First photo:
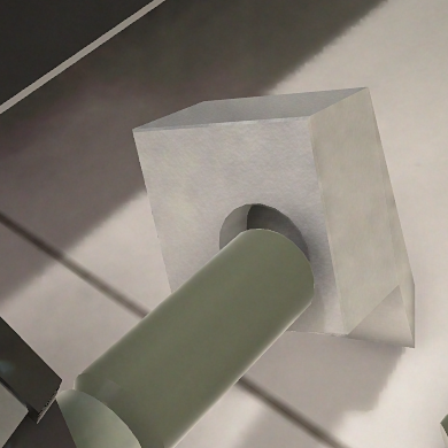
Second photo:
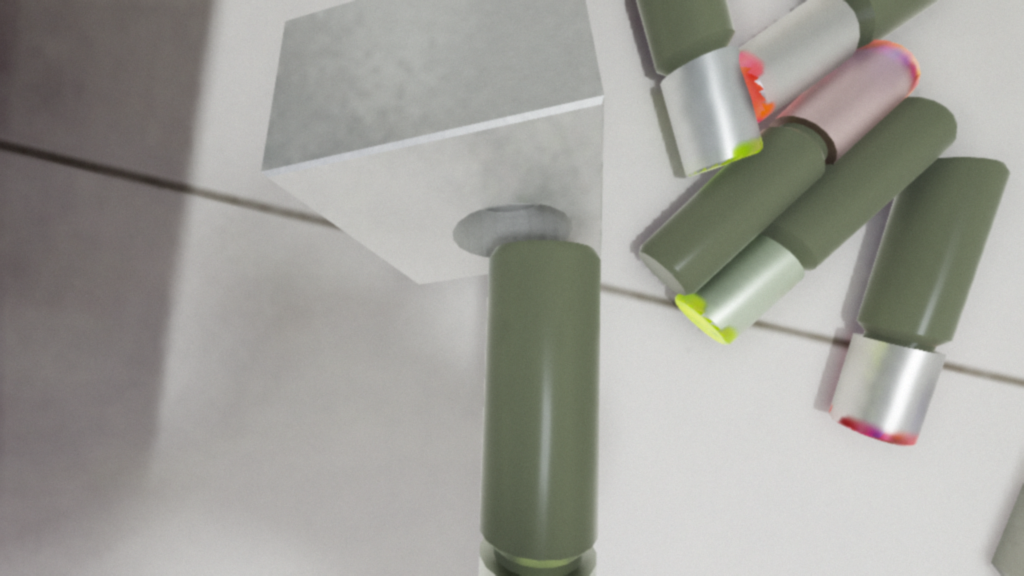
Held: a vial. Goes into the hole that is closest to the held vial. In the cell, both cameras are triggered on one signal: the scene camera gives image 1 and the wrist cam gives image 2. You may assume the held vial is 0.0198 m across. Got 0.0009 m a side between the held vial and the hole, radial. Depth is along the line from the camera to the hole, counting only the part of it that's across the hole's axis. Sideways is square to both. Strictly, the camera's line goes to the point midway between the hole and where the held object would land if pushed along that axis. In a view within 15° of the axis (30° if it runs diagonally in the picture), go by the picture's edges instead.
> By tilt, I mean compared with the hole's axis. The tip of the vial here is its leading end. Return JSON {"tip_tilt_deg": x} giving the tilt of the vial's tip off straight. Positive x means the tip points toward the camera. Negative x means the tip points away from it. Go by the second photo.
{"tip_tilt_deg": 13}
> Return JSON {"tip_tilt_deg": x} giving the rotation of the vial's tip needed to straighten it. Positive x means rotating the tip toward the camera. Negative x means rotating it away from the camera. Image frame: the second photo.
{"tip_tilt_deg": -13}
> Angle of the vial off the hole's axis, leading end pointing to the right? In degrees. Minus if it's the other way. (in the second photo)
7
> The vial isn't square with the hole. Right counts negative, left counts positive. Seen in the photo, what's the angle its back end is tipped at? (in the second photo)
7°
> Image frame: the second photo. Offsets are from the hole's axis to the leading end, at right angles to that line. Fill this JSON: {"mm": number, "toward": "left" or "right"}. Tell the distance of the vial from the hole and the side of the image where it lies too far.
{"mm": 5.4, "toward": "right"}
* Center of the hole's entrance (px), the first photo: (263,253)
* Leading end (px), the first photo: (278,266)
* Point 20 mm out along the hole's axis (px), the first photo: (209,291)
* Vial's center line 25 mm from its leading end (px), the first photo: (199,341)
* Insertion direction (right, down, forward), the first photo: [0.44, -0.36, 0.82]
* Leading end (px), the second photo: (544,250)
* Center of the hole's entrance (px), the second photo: (512,234)
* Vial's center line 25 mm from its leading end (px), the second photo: (541,392)
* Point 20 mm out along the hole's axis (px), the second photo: (522,343)
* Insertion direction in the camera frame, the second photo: [-0.08, -0.94, 0.32]
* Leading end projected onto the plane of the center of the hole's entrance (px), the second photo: (542,233)
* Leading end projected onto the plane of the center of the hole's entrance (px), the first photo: (286,259)
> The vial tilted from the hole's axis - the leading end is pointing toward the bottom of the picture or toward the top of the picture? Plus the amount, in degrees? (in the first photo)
6° up
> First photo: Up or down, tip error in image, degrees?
Up 6°
